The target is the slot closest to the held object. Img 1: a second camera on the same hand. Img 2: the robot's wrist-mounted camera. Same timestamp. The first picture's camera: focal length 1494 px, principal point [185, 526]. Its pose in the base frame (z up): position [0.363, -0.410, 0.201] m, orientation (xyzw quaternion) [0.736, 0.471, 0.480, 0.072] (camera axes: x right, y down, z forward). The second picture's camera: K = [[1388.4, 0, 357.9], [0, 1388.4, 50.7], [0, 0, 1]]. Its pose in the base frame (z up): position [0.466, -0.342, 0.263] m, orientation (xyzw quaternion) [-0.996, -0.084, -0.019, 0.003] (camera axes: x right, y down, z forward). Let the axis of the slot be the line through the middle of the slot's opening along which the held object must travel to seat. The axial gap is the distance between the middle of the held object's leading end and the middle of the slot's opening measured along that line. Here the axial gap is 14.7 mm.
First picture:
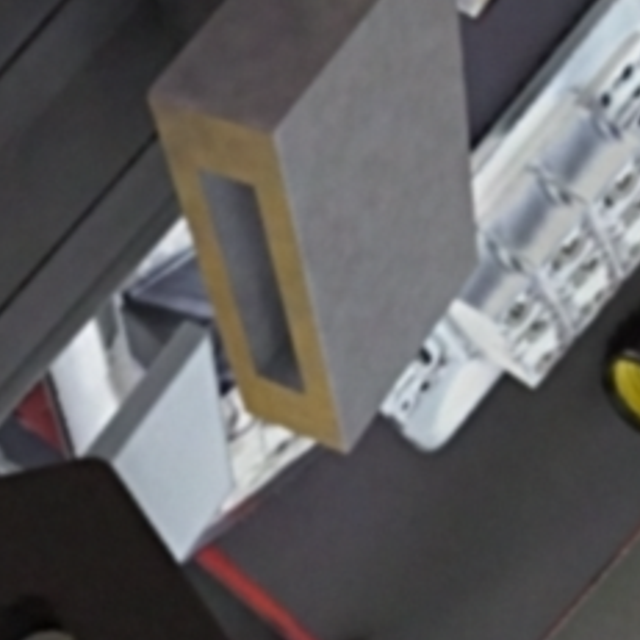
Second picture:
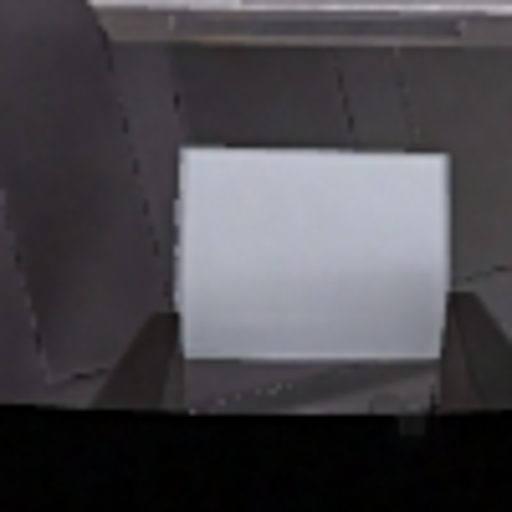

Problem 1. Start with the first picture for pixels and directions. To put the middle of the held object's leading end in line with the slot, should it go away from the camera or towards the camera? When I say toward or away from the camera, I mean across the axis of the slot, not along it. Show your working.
The first picture: leading end at [212, 409], slot at [255, 289]
The second picture: leading end at [314, 152], slot at [316, 27]
Let g be the gap along the axis, d the offset away from the first picture's camera, and s the offset to the right in the first picture
s ≈ 3.8 mm
In the first picture it looks 11.6 mm out along the axis: 0.87 g + 0.49 d - 0.01 s = 11.6
In the second picture it looks 0.0 mm across the axis (right is positive): 0.85 d + 0.53 s = 0.0
Solving: g = 14.7 mm, d = -2.4 mm
So: Away

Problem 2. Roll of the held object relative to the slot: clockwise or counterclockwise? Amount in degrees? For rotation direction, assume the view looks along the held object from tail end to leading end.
Clockwise, 8°

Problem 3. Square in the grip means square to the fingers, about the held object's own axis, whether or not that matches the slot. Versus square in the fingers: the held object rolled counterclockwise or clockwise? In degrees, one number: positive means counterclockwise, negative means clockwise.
-7
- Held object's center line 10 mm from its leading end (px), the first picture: [155, 487]
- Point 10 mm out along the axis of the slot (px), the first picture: [201, 360]
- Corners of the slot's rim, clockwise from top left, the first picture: [196, 167], [254, 185], [306, 395], [256, 375]
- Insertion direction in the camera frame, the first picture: [0.55, -0.76, 0.36]
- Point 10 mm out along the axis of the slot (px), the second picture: [315, 117]
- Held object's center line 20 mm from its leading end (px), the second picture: [313, 351]
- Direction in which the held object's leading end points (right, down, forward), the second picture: [0.00, -0.96, 0.26]
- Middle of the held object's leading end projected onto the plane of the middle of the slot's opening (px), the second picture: [317, 16]
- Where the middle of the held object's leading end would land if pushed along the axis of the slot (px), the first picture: [292, 303]
